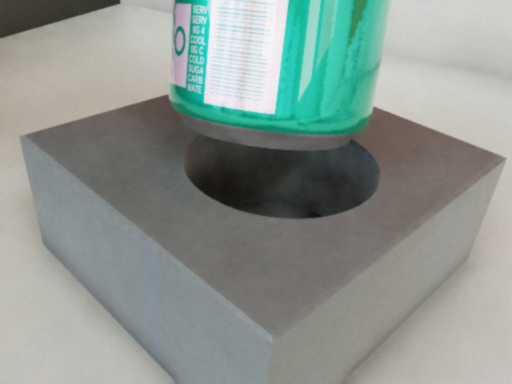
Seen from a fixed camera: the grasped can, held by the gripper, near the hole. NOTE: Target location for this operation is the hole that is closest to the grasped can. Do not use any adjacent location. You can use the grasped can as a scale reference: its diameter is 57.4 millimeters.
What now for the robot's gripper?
Swing the grasped can's upper end 16 deg towards the camera, pivoting on its leading end. Shift the grasped can 5.2 mm right and 1.8 mm towards the camera. Then slide it straight in.
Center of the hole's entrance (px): x=281, y=160
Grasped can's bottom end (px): x=266, y=131
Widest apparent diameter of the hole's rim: 198 px
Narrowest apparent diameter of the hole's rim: 98 px
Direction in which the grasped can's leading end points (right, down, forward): [-0.11, 0.95, 0.30]
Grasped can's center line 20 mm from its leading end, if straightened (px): x=272, y=64
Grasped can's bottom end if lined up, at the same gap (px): x=284, y=135
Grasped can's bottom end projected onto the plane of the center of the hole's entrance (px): x=264, y=156
